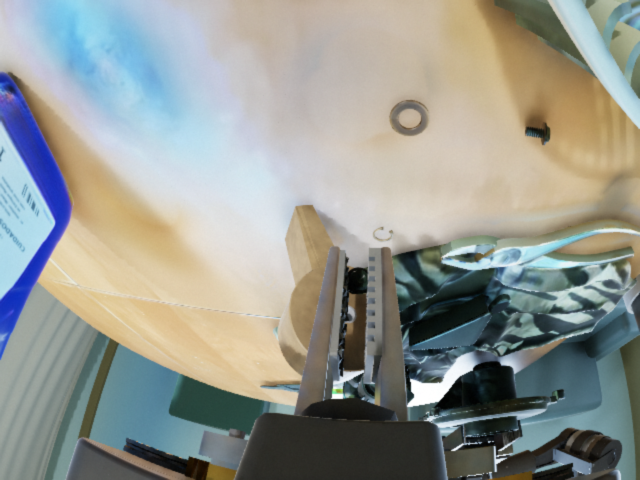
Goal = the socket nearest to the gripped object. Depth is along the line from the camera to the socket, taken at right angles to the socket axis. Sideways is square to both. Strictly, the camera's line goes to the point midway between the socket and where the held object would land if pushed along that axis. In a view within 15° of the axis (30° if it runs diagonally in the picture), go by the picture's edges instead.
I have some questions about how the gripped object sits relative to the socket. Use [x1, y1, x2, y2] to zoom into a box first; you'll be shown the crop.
[290, 250, 390, 350]
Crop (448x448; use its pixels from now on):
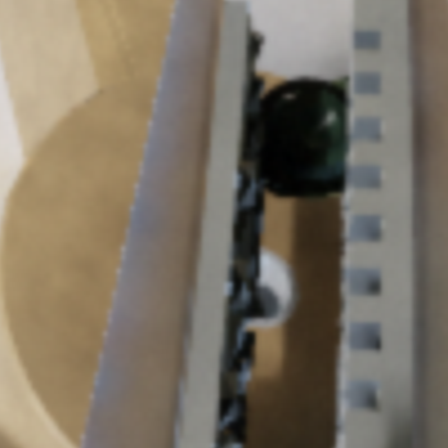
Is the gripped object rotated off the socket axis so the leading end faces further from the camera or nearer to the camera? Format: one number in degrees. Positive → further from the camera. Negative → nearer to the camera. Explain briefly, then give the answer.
Leading end at (283, 174)
10 mm back along its center line: (314, 132)
If it were straight, that would be at (329, 116)
The difference has a component of 20.8 px nearer to the camera
At about 10.13 px/mm, that's 20.8 / 10.13 = 2.1 mm
Its back end leans asin(2.1 / 10) = 12° that way, so its leading end points further from the camera
So: 12
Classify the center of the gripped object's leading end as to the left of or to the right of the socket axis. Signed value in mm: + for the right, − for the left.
-4.7
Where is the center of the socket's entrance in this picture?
(257, 286)
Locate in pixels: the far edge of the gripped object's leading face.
(300, 155)
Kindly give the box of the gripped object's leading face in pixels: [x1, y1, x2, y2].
[257, 148, 310, 199]
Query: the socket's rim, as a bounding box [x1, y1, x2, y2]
[223, 254, 290, 319]
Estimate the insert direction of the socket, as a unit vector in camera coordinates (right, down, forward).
[-0.27, 0.58, 0.77]
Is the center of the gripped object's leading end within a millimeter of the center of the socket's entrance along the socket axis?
No
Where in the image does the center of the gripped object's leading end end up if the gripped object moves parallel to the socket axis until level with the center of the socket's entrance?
(218, 255)
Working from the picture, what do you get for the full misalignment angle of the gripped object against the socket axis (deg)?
12
